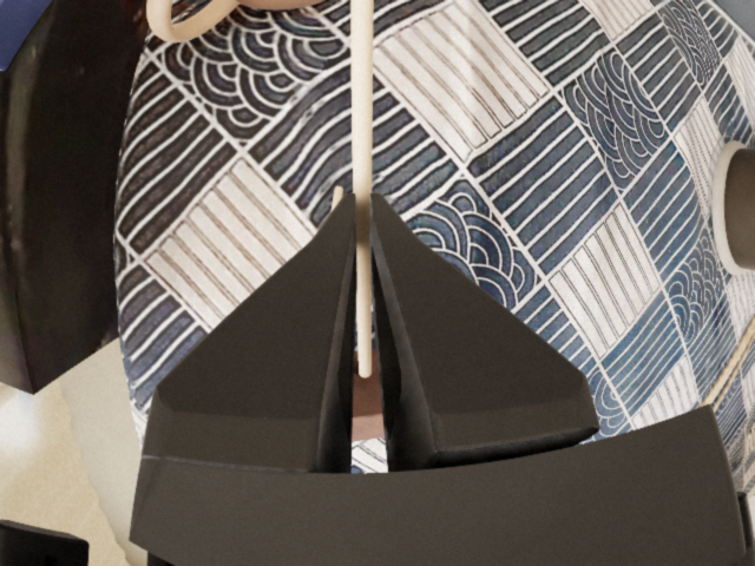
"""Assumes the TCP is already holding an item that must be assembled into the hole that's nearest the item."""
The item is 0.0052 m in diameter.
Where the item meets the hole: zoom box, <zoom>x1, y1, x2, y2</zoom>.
<zoom>310, 300, 430, 420</zoom>
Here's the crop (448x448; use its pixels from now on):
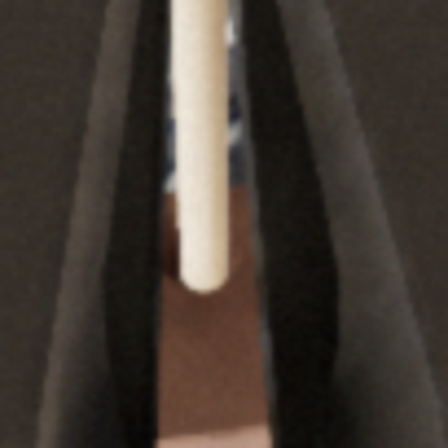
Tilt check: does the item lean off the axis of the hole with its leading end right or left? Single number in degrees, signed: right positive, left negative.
9
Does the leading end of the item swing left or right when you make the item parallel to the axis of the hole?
Left
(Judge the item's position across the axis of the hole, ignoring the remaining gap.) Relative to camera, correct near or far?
Far
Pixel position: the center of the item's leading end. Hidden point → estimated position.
(204, 275)
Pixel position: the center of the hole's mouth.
(194, 249)
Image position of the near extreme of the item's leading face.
(200, 293)
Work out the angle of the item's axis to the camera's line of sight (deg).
37
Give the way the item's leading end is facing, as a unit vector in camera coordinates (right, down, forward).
[-0.01, 0.78, 0.62]
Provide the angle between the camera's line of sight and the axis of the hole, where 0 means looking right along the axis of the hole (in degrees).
38
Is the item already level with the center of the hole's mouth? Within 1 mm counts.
No
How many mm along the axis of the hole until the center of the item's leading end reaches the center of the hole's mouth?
4.6 mm
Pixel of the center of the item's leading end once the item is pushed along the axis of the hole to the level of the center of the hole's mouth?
(198, 298)
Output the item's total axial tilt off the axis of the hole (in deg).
9
